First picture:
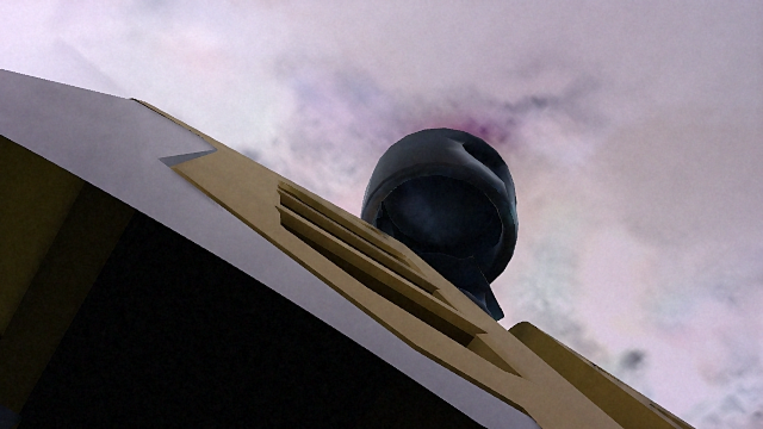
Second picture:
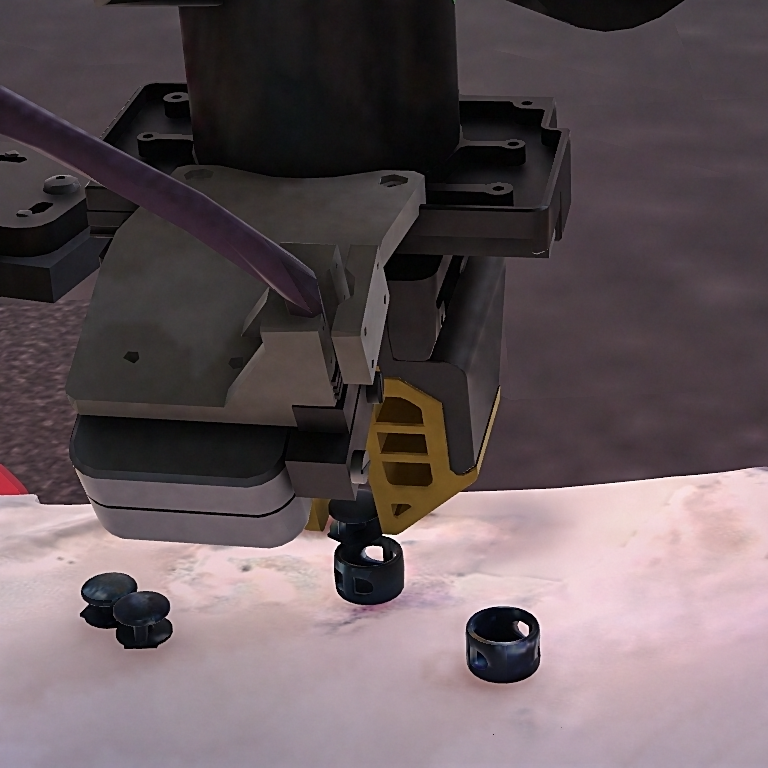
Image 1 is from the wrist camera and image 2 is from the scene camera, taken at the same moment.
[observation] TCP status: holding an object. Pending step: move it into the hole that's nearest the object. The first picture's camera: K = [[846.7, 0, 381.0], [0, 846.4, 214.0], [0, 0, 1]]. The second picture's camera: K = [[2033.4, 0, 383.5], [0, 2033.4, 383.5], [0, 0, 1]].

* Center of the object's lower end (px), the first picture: (431, 307)
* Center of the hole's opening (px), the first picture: (437, 236)
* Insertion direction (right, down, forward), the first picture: [0.11, -0.46, 0.88]
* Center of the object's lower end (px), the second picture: (357, 530)
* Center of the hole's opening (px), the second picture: (368, 550)
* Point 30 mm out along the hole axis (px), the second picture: (362, 437)
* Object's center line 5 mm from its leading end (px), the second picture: (356, 512)
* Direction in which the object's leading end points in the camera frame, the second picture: [0.06, 0.86, 0.50]
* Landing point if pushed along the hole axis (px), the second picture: (357, 535)
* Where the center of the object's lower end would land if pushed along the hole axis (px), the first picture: (432, 300)
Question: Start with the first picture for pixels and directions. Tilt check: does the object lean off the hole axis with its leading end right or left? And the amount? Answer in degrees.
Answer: Left, 2°
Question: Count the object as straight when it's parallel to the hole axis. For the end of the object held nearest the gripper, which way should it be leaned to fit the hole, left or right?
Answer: left
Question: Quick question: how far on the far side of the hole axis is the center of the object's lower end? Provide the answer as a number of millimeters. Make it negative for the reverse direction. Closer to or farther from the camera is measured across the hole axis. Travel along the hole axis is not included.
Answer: 7.7
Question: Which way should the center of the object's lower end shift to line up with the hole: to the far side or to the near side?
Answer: Near side
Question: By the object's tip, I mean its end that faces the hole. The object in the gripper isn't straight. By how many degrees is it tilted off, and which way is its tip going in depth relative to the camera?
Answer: 3°, tip away from the camera
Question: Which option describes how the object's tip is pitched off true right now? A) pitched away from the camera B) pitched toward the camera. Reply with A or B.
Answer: A
